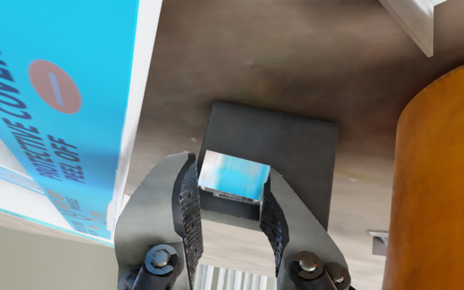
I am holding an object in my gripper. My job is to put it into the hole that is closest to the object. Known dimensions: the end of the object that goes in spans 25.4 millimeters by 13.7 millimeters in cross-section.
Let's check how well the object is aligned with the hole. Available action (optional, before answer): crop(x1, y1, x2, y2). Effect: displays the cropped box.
crop(140, 130, 300, 290)
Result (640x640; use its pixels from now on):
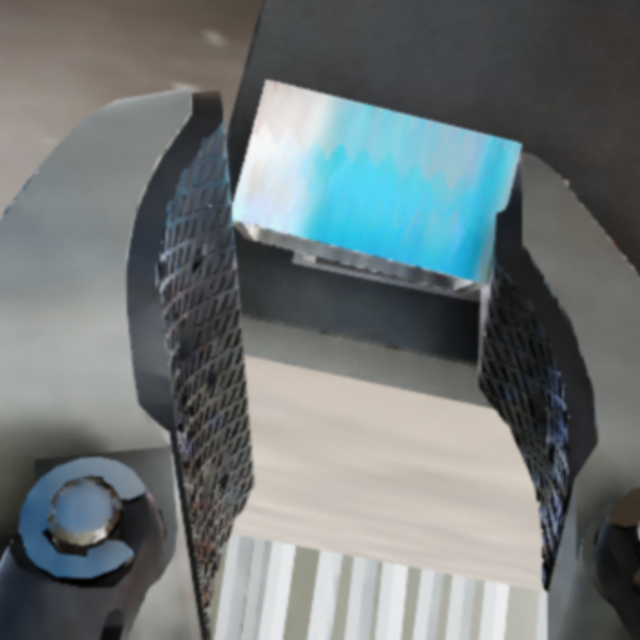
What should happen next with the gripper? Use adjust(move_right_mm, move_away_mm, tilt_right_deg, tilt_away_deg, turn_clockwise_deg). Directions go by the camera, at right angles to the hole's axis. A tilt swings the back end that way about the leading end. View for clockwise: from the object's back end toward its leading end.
adjust(7.2, -0.2, -2, 12, -2)
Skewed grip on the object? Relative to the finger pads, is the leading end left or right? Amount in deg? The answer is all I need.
1° right
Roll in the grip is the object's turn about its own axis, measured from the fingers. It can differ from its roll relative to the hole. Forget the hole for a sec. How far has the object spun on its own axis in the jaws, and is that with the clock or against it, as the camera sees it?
16 degrees with the clock
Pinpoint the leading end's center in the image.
(369, 206)
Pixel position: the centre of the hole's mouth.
(432, 221)
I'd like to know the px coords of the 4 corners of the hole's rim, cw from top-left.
(331, 137), (558, 183), (537, 309), (302, 259)
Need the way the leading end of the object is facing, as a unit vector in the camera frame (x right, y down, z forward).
[-0.01, 0.19, 0.98]
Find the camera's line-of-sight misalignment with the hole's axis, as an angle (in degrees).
17
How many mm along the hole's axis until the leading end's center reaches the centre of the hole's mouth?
2.7 mm
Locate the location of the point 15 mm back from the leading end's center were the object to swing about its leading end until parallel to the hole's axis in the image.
(370, 161)
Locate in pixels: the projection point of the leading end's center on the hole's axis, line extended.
(433, 214)
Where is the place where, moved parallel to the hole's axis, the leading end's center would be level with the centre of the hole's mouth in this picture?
(368, 213)
